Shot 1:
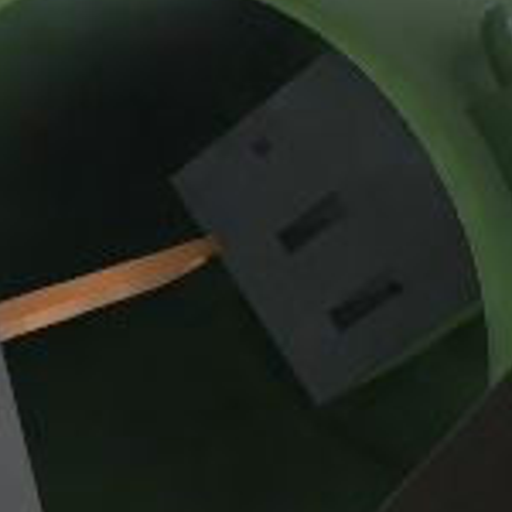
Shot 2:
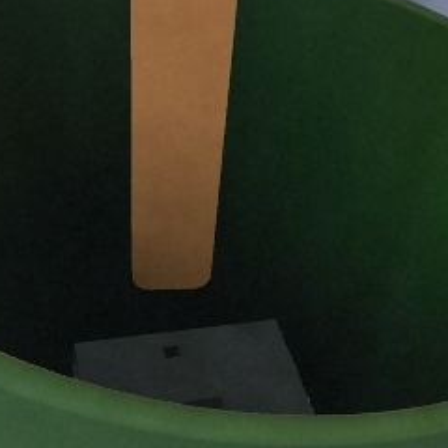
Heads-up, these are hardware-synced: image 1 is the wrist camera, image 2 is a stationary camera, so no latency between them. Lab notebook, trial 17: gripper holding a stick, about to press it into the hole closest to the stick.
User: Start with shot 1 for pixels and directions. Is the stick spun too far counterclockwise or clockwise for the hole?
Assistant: Clockwise
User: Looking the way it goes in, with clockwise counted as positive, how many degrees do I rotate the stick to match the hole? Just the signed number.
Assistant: -7
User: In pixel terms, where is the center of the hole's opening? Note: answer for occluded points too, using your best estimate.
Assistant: (312, 222)
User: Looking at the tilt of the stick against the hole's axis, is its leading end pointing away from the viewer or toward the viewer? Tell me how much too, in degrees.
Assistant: Toward, 1°
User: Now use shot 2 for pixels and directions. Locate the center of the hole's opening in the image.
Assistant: (188, 410)
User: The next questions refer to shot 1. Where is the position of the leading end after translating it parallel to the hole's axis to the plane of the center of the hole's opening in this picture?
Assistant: (286, 229)
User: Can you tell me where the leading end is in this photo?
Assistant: (194, 258)
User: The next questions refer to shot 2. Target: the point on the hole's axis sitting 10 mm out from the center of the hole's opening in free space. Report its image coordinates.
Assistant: (193, 366)
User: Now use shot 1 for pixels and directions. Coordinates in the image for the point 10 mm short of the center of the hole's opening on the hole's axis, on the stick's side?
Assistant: (278, 233)
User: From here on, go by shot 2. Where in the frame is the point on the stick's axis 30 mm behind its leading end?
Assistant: (181, 62)
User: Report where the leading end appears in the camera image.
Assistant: (171, 283)
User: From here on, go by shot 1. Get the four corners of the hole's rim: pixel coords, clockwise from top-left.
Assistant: (275, 234), (335, 189), (349, 210), (289, 255)
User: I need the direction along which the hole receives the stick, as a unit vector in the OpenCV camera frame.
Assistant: [0.52, -0.15, 0.84]
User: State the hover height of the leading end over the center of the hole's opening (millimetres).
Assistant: 25.1 mm
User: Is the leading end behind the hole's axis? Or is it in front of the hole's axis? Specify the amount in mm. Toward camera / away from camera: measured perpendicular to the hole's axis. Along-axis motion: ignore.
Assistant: Behind, 3.7 mm
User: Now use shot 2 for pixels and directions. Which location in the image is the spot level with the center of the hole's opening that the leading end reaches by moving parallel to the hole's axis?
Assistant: (162, 407)
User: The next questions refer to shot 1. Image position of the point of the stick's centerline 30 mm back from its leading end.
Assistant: (53, 304)
